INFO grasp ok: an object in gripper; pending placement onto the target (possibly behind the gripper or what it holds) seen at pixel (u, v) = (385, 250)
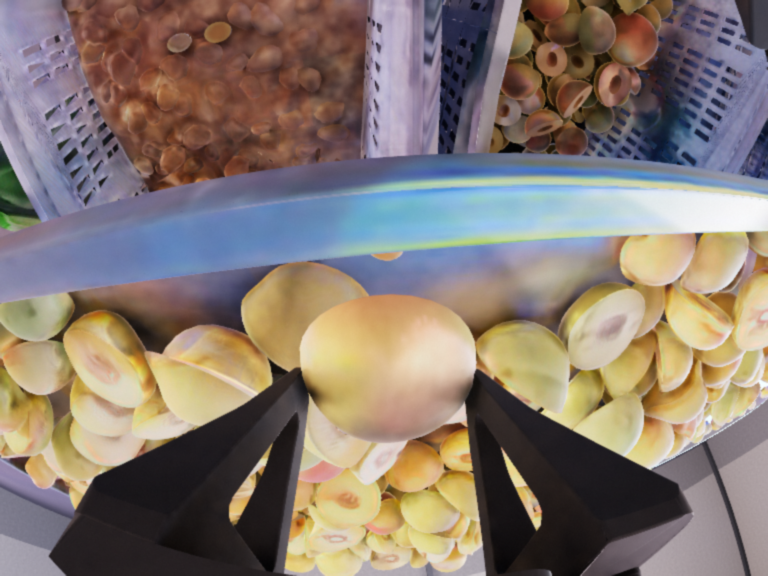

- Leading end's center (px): (388, 360)
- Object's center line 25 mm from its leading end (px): (389, 429)
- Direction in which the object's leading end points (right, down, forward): [0.01, -0.64, 0.77]
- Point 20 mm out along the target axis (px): (391, 284)
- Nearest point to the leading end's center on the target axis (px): (405, 358)
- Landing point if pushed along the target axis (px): (372, 251)
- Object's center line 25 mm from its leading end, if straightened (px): (400, 433)

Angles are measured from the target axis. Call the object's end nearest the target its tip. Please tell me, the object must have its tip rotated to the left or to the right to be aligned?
To the left.

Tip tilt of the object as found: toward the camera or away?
As found, the tip is tilted 7° away from the camera.

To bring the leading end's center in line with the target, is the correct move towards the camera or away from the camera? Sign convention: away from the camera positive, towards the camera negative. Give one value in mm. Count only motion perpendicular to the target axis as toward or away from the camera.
1
